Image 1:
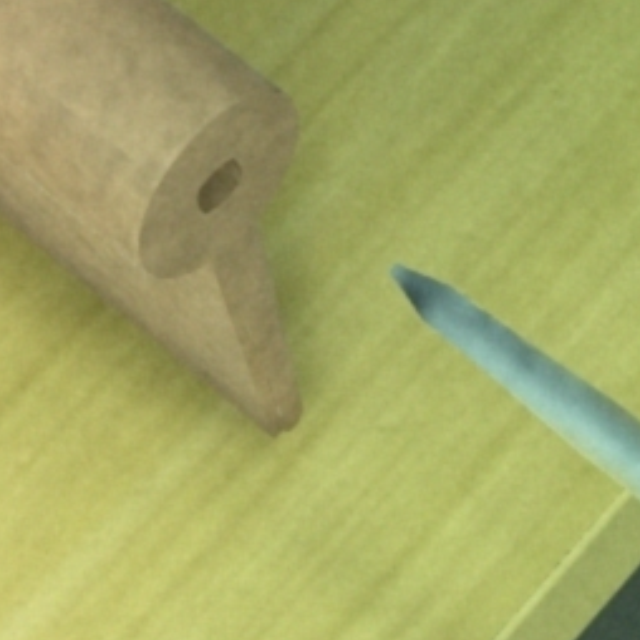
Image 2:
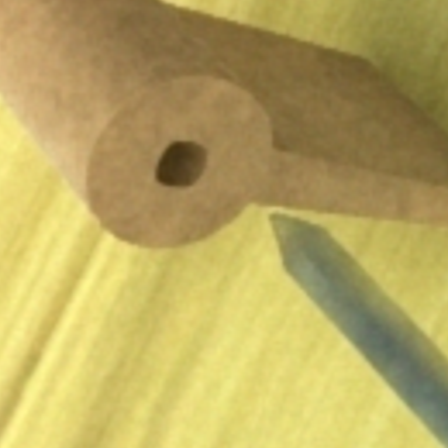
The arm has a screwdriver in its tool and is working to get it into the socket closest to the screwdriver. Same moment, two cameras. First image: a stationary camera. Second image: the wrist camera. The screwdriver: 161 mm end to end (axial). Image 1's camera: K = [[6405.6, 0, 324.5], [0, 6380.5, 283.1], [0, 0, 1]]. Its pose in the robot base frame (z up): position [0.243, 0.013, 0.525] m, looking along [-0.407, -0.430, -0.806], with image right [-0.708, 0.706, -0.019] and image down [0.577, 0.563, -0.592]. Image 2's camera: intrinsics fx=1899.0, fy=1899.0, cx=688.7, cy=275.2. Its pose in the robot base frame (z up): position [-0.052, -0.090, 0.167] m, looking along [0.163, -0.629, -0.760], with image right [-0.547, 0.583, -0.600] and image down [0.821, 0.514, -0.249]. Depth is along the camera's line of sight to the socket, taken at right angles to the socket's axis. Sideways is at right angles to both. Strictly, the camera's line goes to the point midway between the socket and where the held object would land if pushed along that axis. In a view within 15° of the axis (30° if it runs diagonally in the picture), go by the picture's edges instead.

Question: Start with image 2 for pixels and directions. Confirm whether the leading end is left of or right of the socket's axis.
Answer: right

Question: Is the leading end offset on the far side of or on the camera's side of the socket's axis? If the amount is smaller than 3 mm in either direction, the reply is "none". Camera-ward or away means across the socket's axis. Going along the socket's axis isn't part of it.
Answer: none

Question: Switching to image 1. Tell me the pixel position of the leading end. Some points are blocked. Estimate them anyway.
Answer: (394, 268)

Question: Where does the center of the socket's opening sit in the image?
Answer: (219, 186)

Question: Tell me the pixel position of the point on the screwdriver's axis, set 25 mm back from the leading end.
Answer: (592, 423)

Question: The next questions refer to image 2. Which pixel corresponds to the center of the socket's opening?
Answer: (182, 164)

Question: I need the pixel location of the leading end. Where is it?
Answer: (275, 217)

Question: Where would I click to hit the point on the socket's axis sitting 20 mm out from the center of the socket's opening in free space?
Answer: (264, 259)

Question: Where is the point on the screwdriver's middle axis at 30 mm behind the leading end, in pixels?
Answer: (425, 380)

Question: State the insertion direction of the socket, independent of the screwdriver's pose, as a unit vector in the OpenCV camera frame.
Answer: [-0.58, -0.51, 0.63]

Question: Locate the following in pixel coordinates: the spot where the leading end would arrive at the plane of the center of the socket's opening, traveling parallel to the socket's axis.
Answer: (196, 129)

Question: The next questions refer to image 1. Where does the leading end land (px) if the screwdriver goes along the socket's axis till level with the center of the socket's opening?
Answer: (251, 155)
